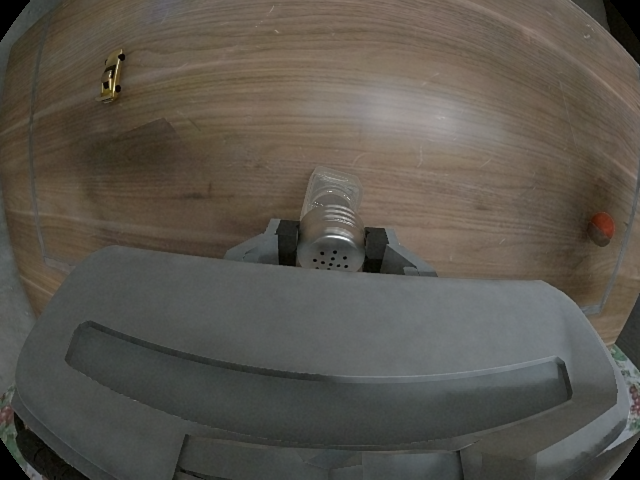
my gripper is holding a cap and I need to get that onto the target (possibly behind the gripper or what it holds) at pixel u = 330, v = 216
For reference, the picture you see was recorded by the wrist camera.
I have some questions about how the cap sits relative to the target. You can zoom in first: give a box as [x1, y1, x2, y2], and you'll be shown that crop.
[250, 170, 390, 310]
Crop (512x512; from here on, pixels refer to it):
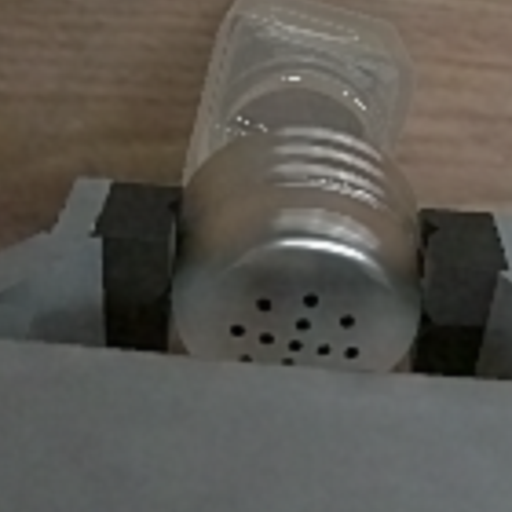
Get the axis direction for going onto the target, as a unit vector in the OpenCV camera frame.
[0.06, -0.33, 0.94]
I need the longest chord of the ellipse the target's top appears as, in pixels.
197 px
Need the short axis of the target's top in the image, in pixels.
191 px
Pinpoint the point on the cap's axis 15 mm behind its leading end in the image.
[296, 302]
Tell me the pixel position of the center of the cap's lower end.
[299, 225]
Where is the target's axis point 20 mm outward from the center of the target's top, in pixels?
[292, 206]
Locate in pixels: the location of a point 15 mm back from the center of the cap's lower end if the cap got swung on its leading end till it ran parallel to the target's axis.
[297, 262]
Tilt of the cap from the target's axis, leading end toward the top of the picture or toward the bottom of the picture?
Up
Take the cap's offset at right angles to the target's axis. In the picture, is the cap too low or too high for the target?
It's too low in the picture.
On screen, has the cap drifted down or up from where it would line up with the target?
Down
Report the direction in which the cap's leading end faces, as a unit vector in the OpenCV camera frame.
[0.06, -0.66, 0.75]
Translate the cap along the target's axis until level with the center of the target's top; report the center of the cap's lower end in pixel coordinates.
[300, 193]
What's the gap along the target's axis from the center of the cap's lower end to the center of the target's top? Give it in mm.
Can't tell exactly when looking along the axis: about 4 to 19 mm. A look from the side would settle it.
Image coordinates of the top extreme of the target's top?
[295, 70]
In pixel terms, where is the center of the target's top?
[294, 169]
